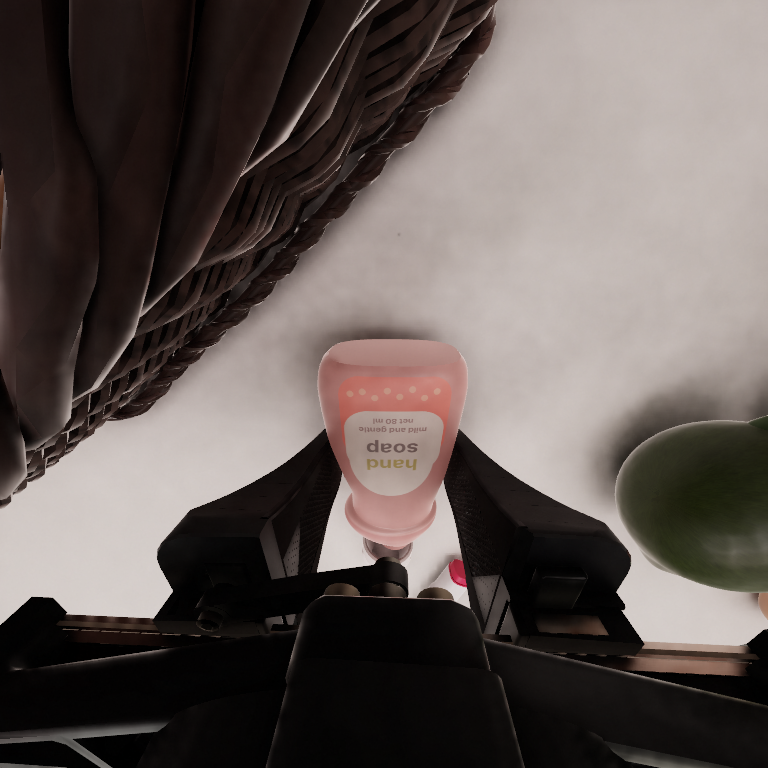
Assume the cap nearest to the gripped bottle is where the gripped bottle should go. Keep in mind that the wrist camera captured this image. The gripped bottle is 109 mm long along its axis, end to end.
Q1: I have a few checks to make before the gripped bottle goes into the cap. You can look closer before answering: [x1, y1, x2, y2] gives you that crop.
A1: [270, 370, 460, 560]
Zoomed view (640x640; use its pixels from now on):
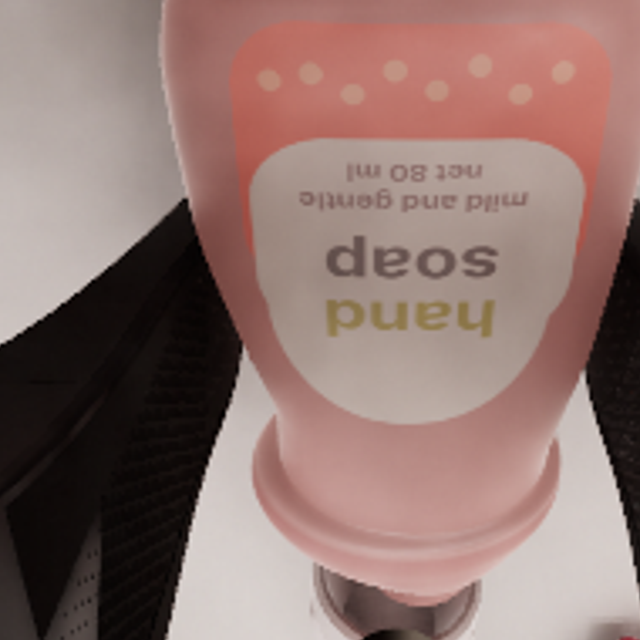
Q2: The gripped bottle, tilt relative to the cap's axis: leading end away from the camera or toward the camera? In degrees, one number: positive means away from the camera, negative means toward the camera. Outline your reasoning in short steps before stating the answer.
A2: Leading end at (418, 546)
50 mm back along its center line: (429, 335)
If it were straight, that would be at (461, 299)
The difference has a component of 36.4 px toward the camera
At about 4.37 px/mm, that's 36.4 / 4.37 = 8.3 mm
Its back end leans asin(8.3 / 50) = 10° that way, so its leading end points away from the camera
Answer: 10
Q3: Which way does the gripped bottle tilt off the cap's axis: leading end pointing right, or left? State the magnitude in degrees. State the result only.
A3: right, 4°
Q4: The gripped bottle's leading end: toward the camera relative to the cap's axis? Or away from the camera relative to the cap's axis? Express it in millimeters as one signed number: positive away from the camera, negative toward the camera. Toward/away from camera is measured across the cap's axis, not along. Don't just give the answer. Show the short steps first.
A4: Leading end at (418, 546), cap at (397, 568)
Gap along the axis ≈ 3.4 mm
Pushed straight in, it lands at (416, 561)
Its miss has a component of 11.6 px away from the camera
Scale that way ≈ 5.36 px/mm
Offset = 11.6 / 5.36 = 2.2 mm
Answer: 2.2
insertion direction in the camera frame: [-0.11, 0.93, 0.34]
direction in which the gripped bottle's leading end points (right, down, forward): [-0.01, 0.87, 0.48]
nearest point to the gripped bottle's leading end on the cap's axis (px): (400, 553)
